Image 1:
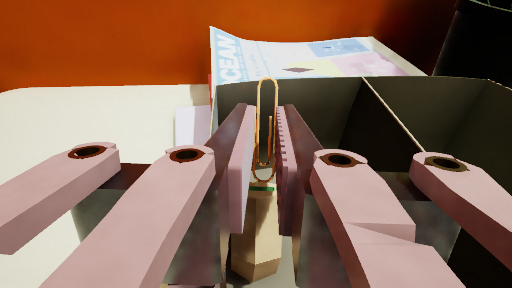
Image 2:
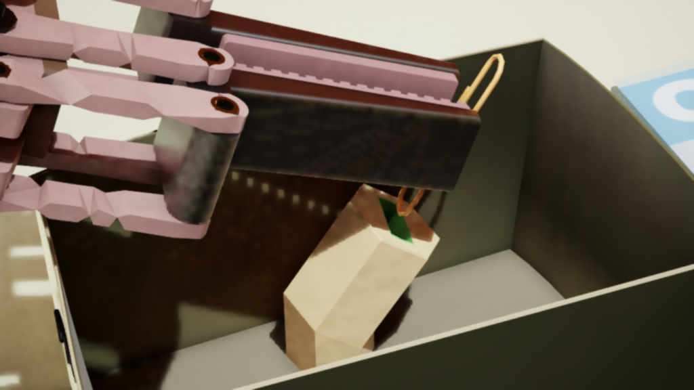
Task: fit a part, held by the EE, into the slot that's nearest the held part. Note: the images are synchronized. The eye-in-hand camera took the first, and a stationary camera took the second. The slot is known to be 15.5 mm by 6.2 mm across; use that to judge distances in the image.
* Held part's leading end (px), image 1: (263,182)
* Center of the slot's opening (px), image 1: (257,188)
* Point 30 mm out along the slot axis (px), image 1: (258,124)
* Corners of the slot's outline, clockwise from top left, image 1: (242,186), (274,187), (274,191), (240,190)
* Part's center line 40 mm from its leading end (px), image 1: (265,93)
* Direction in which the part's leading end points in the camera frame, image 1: [-0.02, 0.98, 0.19]
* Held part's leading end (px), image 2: (398,212)
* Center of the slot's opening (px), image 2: (395,220)
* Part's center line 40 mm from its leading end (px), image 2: (485,79)
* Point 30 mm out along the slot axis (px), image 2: (465,124)
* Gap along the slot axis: 3.6 mm
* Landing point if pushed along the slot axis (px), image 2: (390,223)
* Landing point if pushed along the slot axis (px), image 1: (263,190)
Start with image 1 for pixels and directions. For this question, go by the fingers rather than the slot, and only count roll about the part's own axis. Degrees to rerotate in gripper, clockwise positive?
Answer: -5°
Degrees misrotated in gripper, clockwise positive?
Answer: +5°
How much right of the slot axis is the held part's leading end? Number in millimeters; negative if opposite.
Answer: +2.5
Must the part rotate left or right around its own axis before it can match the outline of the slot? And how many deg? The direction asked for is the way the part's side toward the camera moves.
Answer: Right, 4 degrees
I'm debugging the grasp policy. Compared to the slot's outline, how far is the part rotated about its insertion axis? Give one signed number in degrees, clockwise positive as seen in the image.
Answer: 4°
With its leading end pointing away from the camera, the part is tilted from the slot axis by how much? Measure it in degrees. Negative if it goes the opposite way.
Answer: +3
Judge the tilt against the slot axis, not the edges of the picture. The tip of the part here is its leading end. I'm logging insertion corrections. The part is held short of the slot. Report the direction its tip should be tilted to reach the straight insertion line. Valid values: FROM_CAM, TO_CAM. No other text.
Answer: TO_CAM
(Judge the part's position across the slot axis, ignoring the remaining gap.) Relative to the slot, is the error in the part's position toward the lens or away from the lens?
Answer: Toward the lens
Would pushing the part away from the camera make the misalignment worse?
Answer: No
